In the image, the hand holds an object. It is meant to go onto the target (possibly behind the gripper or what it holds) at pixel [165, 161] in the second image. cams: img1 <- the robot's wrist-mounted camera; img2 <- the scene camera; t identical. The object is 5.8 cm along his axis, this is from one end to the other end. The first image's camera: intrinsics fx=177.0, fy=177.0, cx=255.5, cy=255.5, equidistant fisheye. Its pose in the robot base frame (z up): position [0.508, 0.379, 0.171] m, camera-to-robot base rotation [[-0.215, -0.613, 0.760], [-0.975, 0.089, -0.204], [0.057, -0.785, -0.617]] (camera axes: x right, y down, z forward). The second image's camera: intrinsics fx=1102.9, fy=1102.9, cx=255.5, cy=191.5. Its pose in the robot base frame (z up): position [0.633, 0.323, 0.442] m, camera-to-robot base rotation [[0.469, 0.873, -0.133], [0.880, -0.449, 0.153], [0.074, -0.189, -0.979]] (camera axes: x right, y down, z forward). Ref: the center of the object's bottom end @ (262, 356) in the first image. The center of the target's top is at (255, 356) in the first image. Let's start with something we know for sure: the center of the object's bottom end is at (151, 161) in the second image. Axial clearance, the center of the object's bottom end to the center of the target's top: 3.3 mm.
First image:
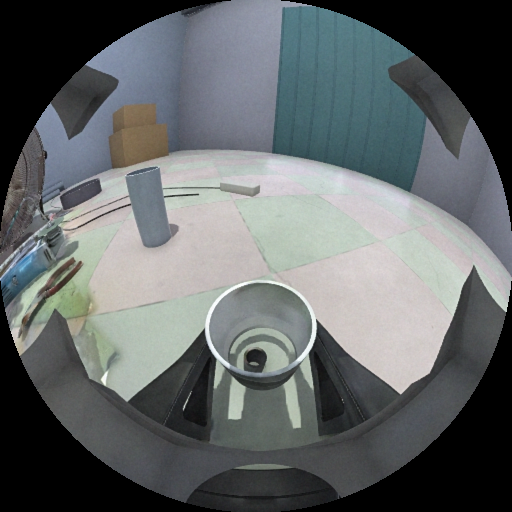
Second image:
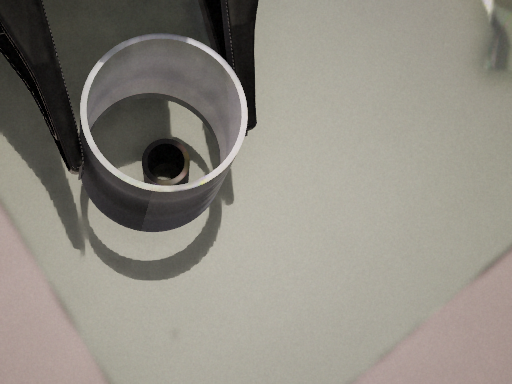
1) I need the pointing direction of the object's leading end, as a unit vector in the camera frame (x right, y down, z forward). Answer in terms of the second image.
[-0.16, 0.26, 0.95]

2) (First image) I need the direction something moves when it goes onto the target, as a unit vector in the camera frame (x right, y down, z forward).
[-0.06, 0.79, 0.62]

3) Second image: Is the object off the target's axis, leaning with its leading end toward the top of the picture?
No

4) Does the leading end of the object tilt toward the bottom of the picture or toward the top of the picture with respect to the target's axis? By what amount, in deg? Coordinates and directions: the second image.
Down, 4 deg

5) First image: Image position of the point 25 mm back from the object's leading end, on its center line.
(261, 345)

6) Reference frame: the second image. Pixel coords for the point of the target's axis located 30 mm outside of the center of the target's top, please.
(165, 143)

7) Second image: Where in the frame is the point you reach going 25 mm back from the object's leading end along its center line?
(157, 141)

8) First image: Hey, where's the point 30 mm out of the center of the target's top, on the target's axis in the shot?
(257, 341)

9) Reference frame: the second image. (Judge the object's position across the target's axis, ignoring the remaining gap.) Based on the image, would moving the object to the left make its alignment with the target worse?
Yes

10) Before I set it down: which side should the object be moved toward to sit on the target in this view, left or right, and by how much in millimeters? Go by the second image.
Right, 5.2 millimeters

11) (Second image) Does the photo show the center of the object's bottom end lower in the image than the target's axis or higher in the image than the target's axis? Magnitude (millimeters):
Lower, 0.8 mm

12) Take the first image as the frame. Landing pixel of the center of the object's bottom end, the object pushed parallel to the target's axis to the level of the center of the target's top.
(262, 357)

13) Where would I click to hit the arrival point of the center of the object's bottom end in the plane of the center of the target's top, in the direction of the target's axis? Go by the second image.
(152, 163)

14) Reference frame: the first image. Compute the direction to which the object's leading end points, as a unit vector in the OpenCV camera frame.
[0.05, 0.76, 0.65]

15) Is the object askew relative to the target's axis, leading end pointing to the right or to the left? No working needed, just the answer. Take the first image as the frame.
Right

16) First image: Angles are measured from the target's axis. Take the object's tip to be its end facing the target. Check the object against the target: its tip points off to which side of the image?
Right

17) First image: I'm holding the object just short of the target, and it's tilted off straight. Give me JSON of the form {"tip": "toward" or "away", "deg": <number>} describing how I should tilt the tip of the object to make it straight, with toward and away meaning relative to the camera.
{"tip": "toward", "deg": 4}

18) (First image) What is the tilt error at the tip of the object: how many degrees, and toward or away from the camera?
4° away from the camera
